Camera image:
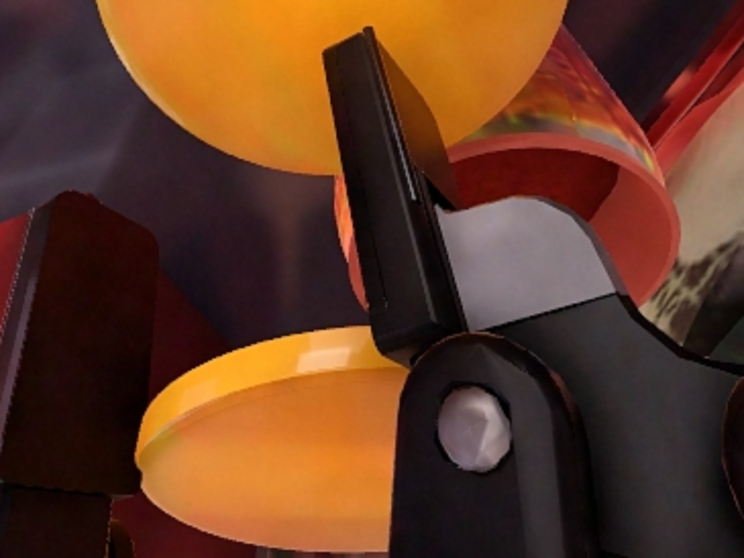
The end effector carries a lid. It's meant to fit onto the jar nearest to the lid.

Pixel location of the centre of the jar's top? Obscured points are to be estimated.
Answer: [509, 265]
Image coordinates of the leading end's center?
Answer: [369, 445]
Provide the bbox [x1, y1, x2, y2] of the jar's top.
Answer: [347, 139, 682, 357]
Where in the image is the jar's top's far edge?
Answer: [516, 356]
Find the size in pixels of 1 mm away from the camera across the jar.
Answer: 3.4
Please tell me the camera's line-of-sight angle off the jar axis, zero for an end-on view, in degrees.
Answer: 53
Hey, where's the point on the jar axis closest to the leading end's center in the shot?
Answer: [567, 446]
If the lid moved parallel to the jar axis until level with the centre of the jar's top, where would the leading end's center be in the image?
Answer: [360, 267]
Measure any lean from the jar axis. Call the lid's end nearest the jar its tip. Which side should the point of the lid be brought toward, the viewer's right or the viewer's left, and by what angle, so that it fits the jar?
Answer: The viewer's right, 2°
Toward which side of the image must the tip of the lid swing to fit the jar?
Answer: Right
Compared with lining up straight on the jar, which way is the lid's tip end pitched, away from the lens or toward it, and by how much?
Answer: Toward the lens, 5°
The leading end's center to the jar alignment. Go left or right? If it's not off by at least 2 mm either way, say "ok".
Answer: Right
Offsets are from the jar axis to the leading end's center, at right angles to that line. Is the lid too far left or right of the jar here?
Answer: left
